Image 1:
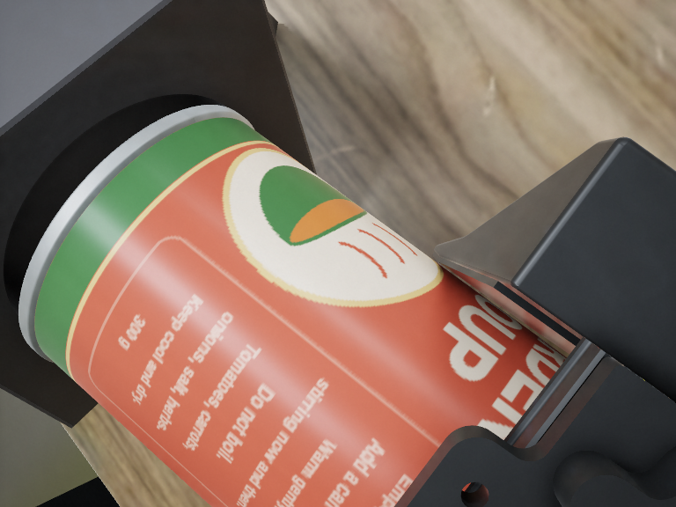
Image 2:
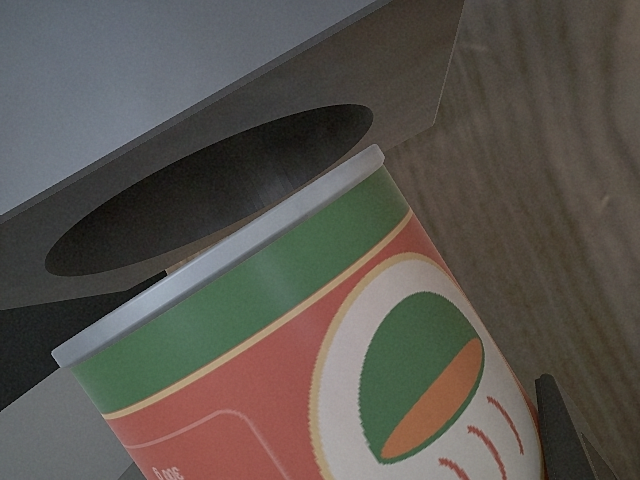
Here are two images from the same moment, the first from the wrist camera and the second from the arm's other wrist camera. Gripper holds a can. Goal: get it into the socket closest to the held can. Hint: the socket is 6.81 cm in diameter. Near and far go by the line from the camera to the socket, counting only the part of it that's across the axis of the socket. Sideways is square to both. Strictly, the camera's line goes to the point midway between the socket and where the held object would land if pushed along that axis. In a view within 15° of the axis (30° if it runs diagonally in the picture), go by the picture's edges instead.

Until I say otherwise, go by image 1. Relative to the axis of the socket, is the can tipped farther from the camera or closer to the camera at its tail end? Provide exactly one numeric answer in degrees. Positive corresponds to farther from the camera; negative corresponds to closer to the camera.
10

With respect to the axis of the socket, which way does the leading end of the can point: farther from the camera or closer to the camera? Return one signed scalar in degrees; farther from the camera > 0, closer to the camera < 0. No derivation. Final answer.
-10

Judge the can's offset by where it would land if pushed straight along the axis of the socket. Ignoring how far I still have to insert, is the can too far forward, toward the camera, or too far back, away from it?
It's too far forward.

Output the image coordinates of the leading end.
[148, 235]

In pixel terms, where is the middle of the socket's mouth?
[143, 224]

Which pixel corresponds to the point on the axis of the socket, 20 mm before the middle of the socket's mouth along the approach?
[196, 273]

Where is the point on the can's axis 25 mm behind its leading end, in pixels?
[231, 303]

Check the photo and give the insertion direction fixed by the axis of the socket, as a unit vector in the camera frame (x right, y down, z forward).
[-0.71, -0.57, 0.42]

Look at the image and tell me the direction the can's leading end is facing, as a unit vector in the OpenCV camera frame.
[-0.77, -0.58, 0.25]

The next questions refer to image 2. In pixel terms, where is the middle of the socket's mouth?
[220, 198]

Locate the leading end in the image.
[220, 242]

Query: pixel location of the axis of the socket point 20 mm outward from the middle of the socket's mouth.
[265, 288]

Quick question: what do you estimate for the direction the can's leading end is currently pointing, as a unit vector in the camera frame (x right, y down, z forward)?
[-0.54, -0.84, -0.08]

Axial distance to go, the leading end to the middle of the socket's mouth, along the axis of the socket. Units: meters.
0.0091 m

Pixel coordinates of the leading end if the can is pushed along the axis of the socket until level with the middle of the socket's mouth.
[199, 199]

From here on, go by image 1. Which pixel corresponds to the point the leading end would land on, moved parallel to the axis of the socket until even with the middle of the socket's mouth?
[124, 213]

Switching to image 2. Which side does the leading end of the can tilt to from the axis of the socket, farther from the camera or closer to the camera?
closer

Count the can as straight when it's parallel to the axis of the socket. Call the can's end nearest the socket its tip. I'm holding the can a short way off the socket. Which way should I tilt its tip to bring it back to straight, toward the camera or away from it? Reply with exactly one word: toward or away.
away
